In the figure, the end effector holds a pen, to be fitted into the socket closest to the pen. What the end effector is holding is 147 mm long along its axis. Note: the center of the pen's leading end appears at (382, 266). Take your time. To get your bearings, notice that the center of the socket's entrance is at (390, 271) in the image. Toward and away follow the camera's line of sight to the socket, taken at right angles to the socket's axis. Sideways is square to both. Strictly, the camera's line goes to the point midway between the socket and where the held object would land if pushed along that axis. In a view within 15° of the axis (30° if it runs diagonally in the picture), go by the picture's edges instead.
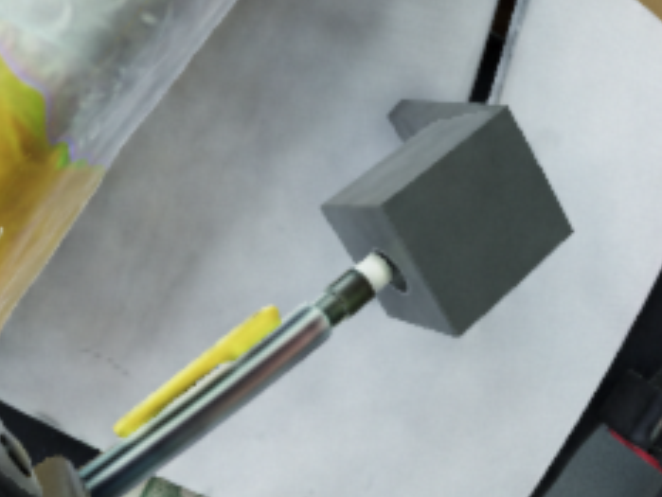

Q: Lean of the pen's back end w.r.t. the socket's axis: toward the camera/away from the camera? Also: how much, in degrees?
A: Toward, 6°
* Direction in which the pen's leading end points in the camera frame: [0.77, -0.55, 0.32]
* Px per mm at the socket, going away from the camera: 1.6
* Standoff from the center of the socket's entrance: 1.8 mm
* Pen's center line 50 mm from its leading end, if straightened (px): (166, 429)
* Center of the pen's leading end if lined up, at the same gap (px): (383, 277)
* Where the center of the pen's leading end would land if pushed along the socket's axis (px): (389, 260)
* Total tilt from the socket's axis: 6°
